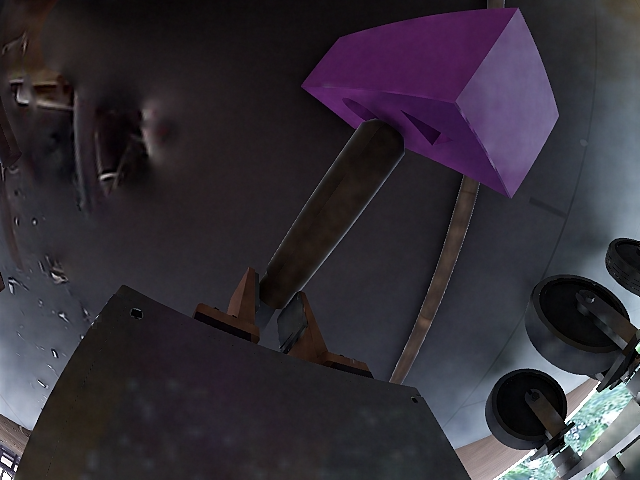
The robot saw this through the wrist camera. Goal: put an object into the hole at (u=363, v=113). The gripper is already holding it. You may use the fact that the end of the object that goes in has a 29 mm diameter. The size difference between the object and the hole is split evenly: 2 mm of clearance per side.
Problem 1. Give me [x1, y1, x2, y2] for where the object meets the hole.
[310, 50, 550, 290]
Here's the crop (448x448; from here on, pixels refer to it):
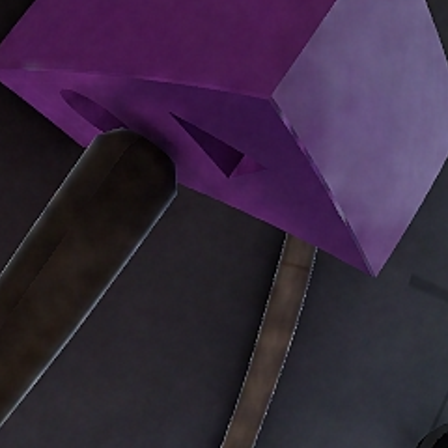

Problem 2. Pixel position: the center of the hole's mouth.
x=100, y=118

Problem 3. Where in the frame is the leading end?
x=147, y=148

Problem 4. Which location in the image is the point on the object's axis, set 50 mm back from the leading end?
x=49, y=286

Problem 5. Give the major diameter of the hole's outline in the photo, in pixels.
98 px

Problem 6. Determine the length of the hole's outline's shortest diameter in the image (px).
21 px

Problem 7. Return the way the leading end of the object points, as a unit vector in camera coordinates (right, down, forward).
[0.56, -0.79, -0.24]

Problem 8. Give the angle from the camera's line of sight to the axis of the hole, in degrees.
77.6°

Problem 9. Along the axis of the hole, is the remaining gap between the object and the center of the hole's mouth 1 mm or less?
no

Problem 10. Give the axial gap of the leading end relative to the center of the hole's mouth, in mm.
3.7 mm

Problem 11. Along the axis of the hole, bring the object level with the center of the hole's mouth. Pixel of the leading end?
x=154, y=139

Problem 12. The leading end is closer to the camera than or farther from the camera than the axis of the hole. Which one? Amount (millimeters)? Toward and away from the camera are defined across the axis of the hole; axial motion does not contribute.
Unclear from this view: probably between 27.0 mm closer and 14.0 mm closer. I'd look again from closer, or from another side.

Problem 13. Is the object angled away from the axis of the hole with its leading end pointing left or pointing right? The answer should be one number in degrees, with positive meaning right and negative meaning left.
-0.7

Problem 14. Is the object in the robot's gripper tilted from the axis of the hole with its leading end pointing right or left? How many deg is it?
left, 0.7°

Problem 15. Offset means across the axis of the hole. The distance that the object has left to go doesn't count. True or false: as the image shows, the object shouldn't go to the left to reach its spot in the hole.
False

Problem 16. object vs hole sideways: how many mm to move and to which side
17.3 mm, left

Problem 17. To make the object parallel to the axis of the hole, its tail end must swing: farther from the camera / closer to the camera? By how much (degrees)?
0.0°
